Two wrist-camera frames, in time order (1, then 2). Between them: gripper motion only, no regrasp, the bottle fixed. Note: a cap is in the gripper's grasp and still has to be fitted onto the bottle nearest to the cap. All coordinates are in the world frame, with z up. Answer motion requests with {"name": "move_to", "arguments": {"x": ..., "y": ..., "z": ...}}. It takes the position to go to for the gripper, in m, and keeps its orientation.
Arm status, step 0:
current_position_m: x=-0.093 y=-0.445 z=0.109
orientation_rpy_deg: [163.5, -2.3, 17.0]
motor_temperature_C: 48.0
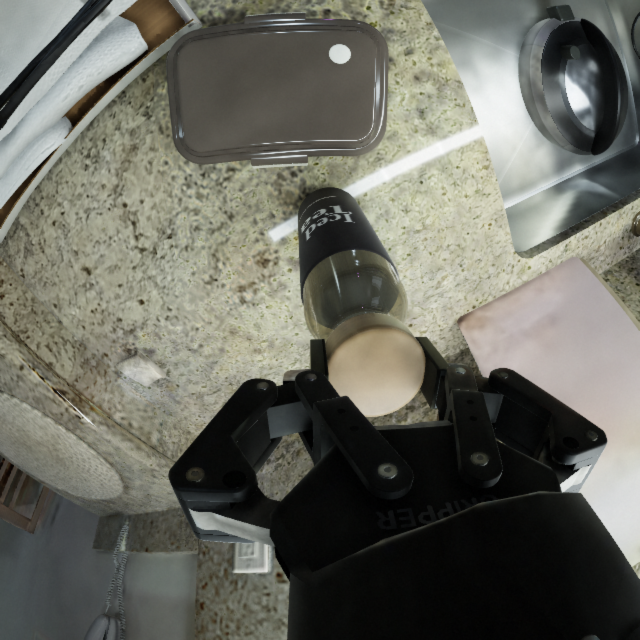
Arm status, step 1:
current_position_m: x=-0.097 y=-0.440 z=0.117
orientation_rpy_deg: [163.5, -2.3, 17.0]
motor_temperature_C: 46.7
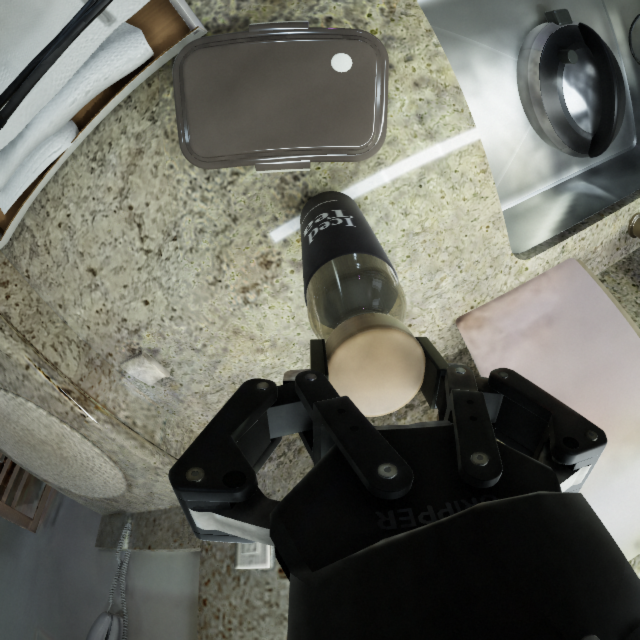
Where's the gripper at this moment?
x=-0.097 y=-0.440 z=0.117
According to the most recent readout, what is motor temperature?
46.7 C
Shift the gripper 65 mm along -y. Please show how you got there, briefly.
Now at x=-0.097 y=-0.440 z=0.117
Move by x=0.000 y=-0.065 z=0.000
x: -0.097 + 0.000 = -0.097
y: -0.440 - 0.065 = -0.505
z: 0.117 + 0.000 = 0.117
Answer: {"name": "move_to", "arguments": {"x": -0.097, "y": -0.505, "z": 0.117}}
